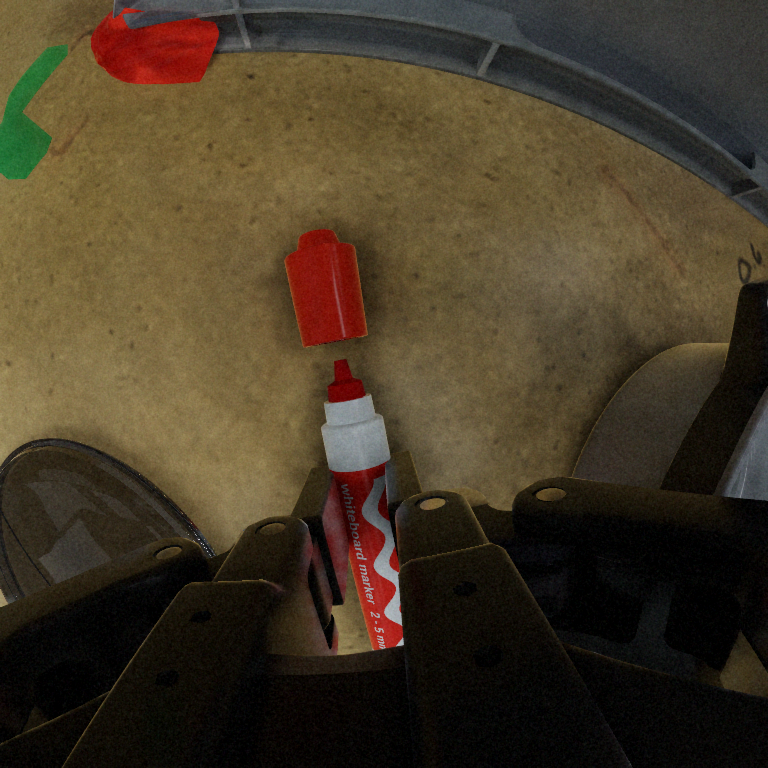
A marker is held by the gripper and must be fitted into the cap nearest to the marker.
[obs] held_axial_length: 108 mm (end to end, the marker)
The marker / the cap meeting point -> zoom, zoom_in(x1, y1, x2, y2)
zoom_in(250, 290, 440, 480)
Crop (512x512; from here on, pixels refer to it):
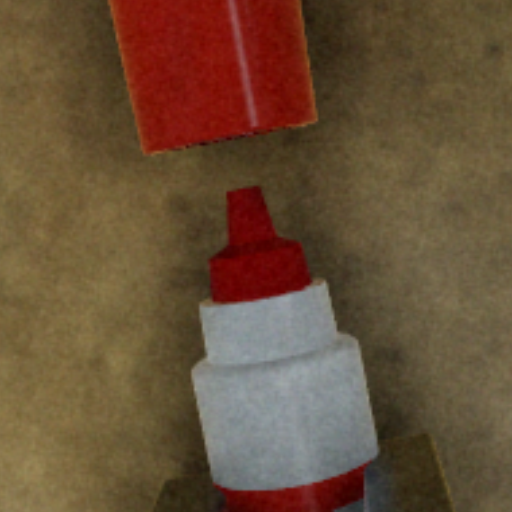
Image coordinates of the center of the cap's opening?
(230, 138)
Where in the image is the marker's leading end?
(243, 188)
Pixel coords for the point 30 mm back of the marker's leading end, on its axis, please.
(300, 489)
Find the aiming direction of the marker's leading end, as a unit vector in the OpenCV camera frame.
[-0.17, -0.98, -0.09]
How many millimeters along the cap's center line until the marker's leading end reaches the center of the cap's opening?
5 mm
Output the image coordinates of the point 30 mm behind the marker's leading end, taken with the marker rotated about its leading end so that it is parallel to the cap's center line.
(304, 487)
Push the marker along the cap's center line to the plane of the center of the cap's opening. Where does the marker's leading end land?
(233, 138)
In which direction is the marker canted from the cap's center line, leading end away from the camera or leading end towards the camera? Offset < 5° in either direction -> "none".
none
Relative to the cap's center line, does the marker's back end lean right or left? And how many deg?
Left, 0.7°
